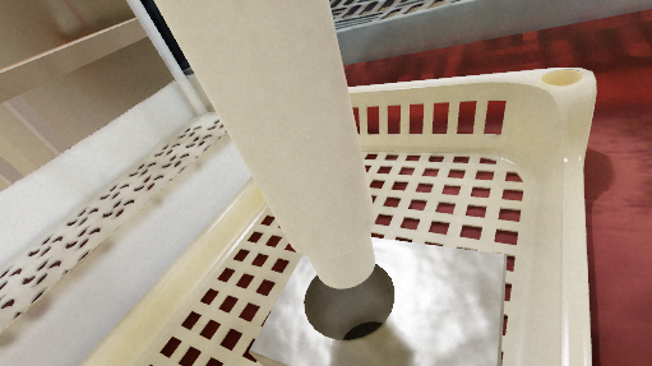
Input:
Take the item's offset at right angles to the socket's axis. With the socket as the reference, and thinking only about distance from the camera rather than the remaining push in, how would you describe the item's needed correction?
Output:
Closer to the camera

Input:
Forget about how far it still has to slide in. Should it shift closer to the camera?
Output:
Yes

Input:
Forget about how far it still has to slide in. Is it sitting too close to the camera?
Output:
No

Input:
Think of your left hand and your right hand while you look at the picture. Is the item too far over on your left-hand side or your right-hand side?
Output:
It's too far over on the right-hand side.

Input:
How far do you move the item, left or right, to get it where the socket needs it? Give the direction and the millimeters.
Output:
2.4 mm left

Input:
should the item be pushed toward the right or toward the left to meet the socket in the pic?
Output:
toward the left
